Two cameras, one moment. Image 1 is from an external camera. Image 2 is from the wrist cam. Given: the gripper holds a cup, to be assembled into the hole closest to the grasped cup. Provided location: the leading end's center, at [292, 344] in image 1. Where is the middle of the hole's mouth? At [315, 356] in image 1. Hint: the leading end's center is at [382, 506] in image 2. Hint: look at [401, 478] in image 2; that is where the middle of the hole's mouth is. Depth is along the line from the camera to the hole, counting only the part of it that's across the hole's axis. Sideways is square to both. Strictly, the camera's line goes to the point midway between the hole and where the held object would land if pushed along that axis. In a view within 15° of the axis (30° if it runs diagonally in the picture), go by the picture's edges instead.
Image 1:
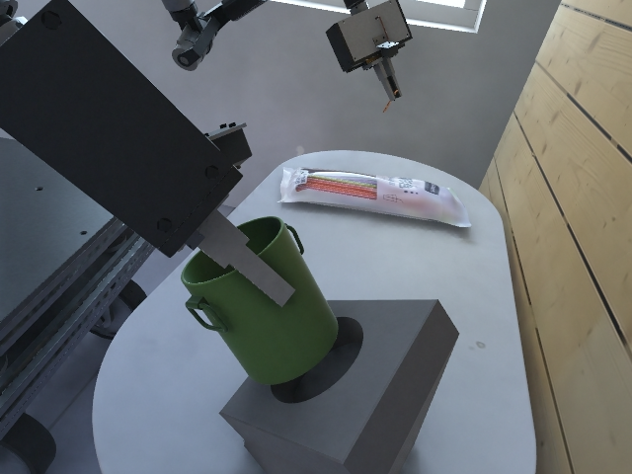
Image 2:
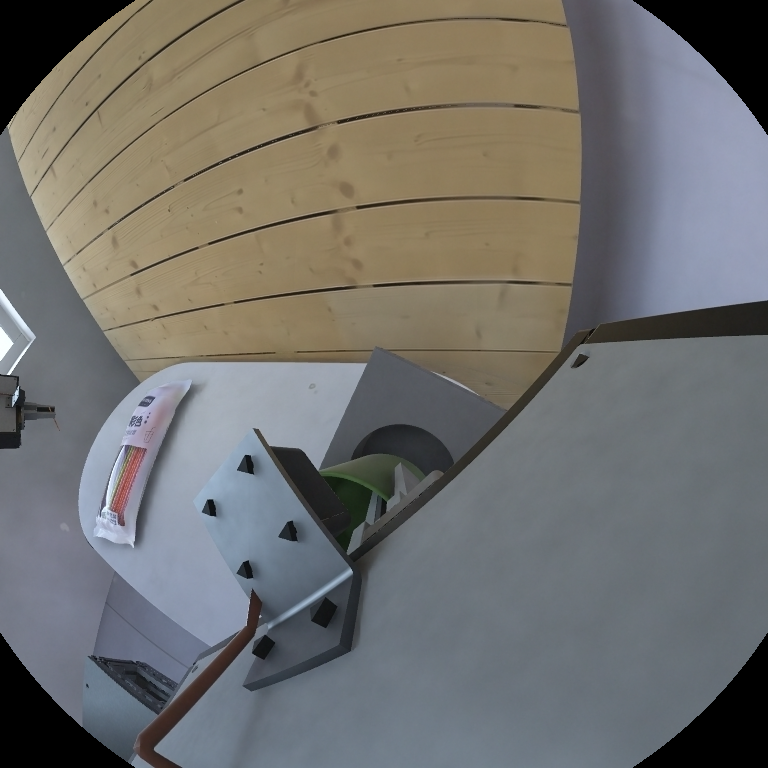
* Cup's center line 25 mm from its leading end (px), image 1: [276, 319]
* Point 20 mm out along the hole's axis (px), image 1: [300, 337]
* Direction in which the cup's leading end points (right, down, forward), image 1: [0.43, 0.81, 0.39]
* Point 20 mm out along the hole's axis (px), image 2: [395, 487]
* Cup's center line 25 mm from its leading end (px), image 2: [372, 516]
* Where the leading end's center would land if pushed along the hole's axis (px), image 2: [385, 502]
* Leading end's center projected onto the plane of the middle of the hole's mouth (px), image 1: [298, 352]
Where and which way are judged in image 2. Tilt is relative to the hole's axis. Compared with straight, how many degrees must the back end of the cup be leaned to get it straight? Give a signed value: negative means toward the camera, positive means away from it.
+7.0°
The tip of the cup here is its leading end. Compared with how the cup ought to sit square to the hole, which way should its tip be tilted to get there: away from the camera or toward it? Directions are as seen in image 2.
Toward it
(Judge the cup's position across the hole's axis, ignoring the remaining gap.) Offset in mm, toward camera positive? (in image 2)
-23 mm
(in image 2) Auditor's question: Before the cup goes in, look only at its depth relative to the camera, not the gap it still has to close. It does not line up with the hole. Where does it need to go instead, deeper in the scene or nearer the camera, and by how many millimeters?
Nearer the camera, 23 mm
